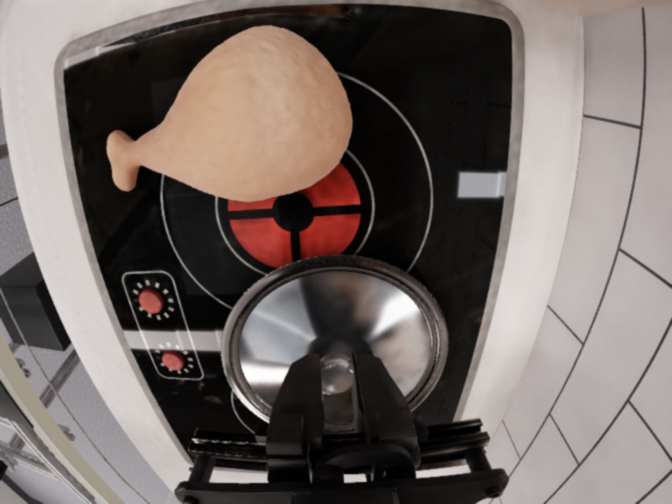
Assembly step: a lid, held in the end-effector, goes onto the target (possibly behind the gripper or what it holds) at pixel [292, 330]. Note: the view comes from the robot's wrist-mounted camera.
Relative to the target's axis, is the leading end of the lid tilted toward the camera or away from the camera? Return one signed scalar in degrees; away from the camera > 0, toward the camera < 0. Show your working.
Leading end at (336, 360)
10 mm back along its center line: (337, 374)
If it were straight, that would be at (337, 376)
The difference has a component of 1.8 px toward the camera
At about 1.67 px/mm, that's 1.8 / 1.67 = 1.1 mm
Its tail end leans asin(1.1 / 10) = 6° that way, so its leading end points away from the camera
=> 6
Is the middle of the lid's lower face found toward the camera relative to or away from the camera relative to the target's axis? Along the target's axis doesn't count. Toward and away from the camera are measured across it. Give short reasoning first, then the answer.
Leading end at (336, 360), target at (292, 330)
Gap along the axis ≈ 12.6 mm
Pushed straight on, it lands at (335, 341)
Its miss has a component of 9.7 px away from the camera
Scale that way ≈ 1.67 px/mm
Offset = 9.7 / 1.67 = 5.8 mm
=> Away
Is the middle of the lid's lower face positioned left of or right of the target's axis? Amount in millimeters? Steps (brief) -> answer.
Leading end at (336, 360), target at (292, 330)
Gap along the axis ≈ 12.6 mm
Pushed straight on, it lands at (335, 341)
Its miss has a component of 43.3 px right
Scale that way ≈ 2.18 px/mm
Offset = 43.3 / 2.18 = 19.9 mm
=> Right, 19.9 mm
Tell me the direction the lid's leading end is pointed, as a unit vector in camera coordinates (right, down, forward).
[-0.05, -0.32, 0.94]
